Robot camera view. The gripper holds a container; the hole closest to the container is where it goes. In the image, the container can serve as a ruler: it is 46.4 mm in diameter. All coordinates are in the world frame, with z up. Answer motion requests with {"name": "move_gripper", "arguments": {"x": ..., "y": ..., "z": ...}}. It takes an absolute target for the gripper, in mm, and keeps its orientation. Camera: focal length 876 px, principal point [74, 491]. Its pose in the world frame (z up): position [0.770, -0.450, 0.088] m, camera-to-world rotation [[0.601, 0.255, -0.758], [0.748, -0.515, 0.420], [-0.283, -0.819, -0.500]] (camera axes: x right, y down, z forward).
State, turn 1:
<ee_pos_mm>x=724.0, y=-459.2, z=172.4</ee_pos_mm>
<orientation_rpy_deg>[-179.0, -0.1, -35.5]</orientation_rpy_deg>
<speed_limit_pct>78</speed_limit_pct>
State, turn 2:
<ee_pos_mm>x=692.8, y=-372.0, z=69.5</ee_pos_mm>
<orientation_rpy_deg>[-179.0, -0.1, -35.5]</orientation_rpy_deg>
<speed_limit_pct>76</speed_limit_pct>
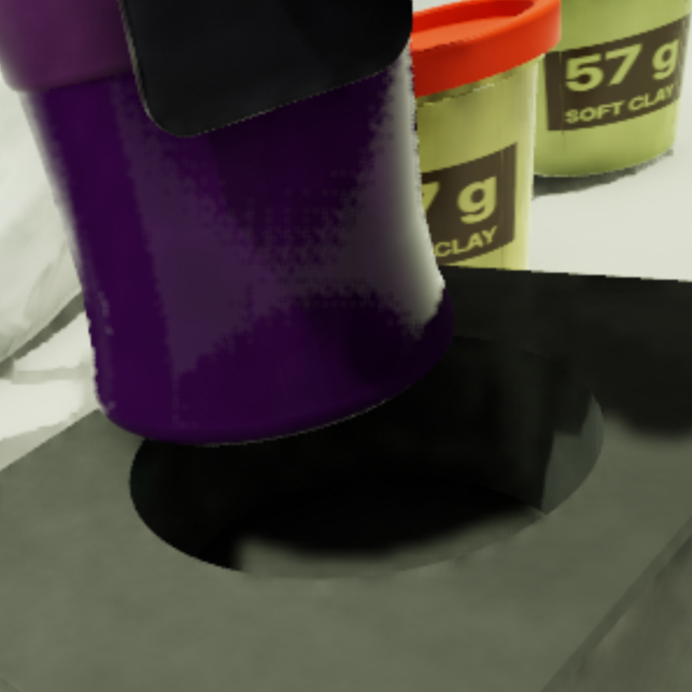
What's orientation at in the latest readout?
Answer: [-179.0, -0.1, -35.5]
